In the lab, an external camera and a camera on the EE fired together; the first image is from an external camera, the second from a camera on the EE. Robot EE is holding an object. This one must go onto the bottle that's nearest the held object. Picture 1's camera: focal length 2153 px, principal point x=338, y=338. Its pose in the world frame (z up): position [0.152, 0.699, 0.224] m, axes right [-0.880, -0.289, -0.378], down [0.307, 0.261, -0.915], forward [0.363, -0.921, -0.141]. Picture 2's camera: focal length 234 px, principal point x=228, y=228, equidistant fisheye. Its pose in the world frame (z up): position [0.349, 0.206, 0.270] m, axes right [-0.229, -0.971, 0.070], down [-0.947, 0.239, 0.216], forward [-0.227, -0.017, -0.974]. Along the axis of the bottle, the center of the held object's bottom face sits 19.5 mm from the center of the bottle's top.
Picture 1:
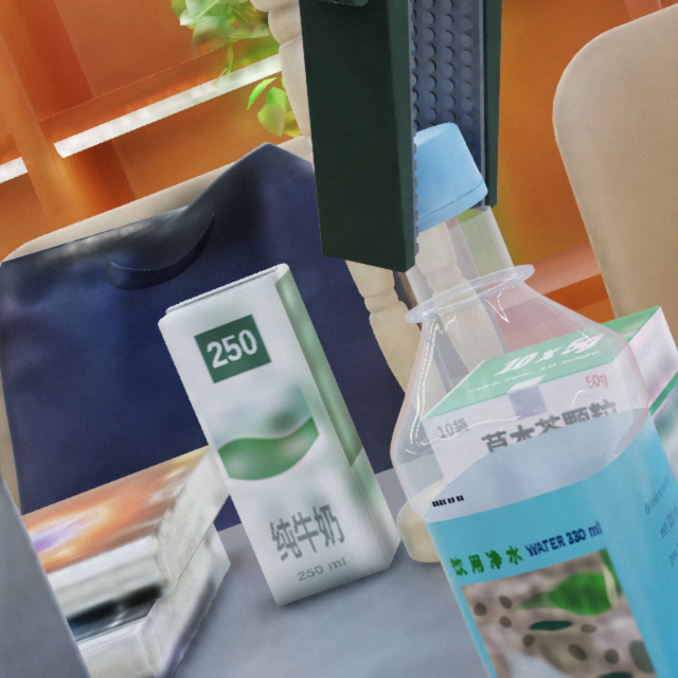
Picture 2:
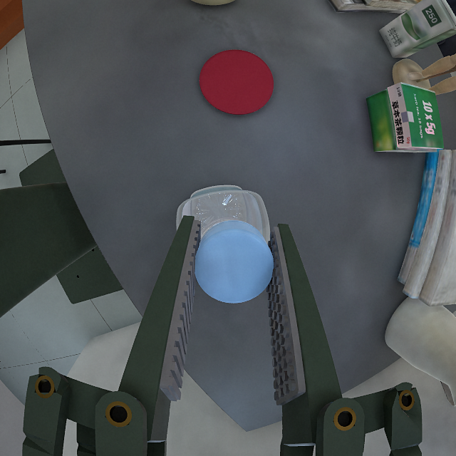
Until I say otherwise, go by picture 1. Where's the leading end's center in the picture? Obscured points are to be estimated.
x=429, y=218
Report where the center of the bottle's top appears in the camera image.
x=468, y=290
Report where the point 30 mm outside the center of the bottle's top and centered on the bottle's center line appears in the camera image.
x=421, y=175
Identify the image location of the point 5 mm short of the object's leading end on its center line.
x=420, y=199
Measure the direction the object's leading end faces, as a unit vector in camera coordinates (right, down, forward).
[0.42, 0.89, 0.18]
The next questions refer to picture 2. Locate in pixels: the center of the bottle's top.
x=227, y=248
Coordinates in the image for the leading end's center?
x=232, y=254
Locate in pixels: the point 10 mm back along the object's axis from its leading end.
x=233, y=261
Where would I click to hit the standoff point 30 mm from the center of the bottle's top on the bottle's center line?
x=231, y=269
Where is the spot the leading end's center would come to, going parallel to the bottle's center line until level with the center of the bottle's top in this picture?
x=229, y=242
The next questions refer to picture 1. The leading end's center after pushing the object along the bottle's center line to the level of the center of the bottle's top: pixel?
x=458, y=292
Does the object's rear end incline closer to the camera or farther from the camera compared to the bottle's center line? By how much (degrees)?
2.6° closer
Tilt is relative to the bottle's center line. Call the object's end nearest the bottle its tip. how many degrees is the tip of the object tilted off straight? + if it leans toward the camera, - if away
-2.6°
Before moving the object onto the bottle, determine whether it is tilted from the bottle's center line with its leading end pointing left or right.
Right
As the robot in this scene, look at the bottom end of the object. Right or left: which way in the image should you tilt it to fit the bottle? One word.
left
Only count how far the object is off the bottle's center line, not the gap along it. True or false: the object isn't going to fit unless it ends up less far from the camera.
True
